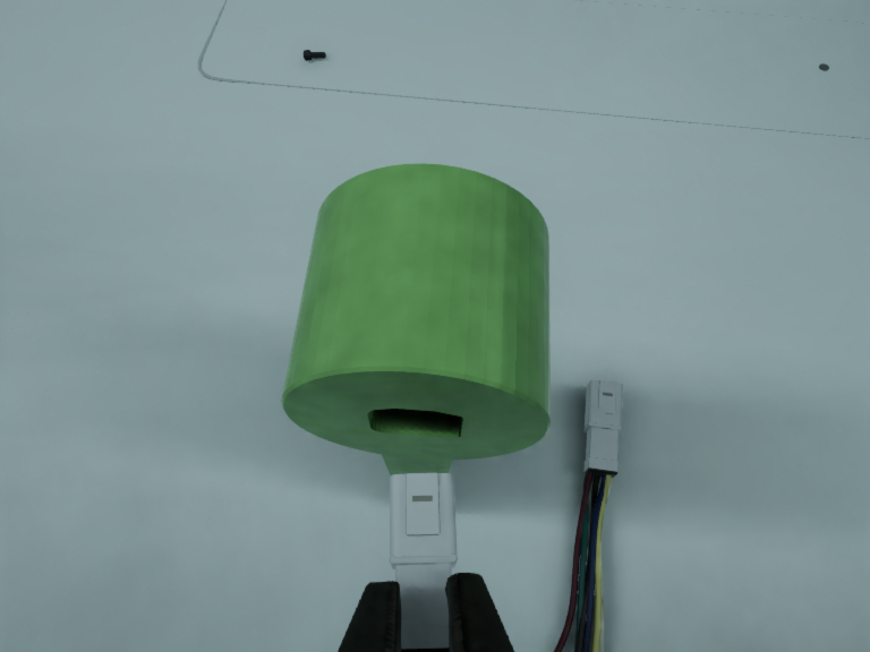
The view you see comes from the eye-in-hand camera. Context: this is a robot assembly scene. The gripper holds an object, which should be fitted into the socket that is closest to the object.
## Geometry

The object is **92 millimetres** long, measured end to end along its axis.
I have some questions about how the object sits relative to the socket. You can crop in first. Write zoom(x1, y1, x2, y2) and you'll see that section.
zoom(240, 292, 600, 652)
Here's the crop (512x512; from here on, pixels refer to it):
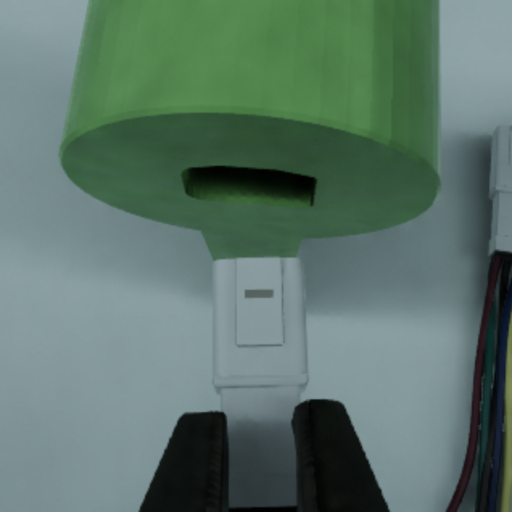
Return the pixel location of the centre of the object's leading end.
[259, 263]
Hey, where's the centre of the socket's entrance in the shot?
[248, 186]
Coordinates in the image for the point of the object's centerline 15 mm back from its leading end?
[255, 396]
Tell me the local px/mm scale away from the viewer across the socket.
2.6
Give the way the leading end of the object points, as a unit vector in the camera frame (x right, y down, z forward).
[0.02, -0.89, 0.45]
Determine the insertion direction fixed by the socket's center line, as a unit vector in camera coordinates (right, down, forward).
[0.08, -0.89, 0.46]
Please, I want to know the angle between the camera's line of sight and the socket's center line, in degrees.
72
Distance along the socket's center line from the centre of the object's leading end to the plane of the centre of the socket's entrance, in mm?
9 mm
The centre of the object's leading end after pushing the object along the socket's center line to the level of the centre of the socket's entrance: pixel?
[264, 195]
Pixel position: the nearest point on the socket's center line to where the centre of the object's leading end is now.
[242, 256]
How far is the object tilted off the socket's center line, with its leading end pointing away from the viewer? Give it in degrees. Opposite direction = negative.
0
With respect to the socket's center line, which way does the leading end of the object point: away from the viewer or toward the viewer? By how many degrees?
0 degrees
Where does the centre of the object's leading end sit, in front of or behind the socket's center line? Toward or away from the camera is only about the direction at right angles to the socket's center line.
behind
